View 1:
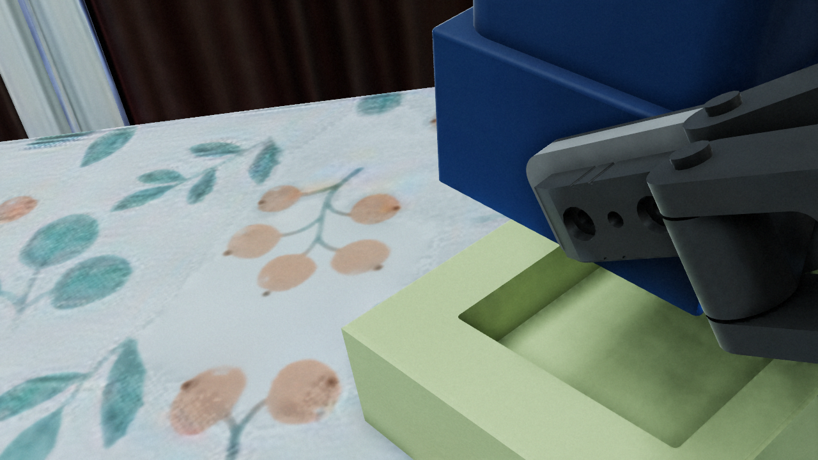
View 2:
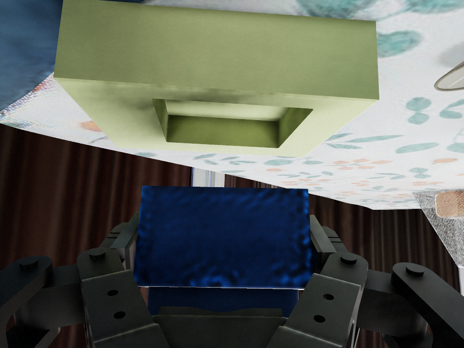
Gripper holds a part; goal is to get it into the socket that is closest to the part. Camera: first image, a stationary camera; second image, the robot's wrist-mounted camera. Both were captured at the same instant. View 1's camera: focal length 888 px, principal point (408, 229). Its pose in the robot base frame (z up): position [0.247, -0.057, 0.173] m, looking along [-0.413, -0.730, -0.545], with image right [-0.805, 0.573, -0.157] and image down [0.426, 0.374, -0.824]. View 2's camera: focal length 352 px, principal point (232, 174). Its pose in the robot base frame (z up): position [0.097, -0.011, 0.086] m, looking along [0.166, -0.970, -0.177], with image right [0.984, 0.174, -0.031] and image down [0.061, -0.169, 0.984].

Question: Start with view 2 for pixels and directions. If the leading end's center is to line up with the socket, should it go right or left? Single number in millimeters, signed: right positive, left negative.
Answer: -0.4
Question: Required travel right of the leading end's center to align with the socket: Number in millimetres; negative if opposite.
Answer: -0.4
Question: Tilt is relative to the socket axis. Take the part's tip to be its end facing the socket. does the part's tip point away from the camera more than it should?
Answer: yes
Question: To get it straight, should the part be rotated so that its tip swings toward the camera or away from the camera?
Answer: Toward the camera
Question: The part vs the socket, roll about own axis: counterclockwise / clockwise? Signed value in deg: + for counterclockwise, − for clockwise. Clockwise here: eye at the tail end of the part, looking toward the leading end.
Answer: +5
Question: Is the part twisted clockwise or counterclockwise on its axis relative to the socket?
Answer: Counterclockwise
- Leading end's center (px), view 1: (644, 168)
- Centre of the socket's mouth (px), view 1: (645, 304)
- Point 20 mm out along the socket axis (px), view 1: (644, 235)
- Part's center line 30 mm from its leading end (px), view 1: (661, 43)
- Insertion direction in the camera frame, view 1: [0.16, 0.82, 0.55]
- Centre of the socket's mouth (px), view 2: (227, 128)
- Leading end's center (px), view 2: (225, 206)
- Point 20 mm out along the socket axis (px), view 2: (226, 168)
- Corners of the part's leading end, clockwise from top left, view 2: (141, 185), (308, 188), (283, 221), (168, 219)
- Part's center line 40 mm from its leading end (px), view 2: (223, 298)
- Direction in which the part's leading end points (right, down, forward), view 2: [0.02, -0.95, 0.32]
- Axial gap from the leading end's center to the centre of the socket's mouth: 38.0 mm
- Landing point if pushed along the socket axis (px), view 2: (228, 128)
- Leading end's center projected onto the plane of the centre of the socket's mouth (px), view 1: (646, 305)
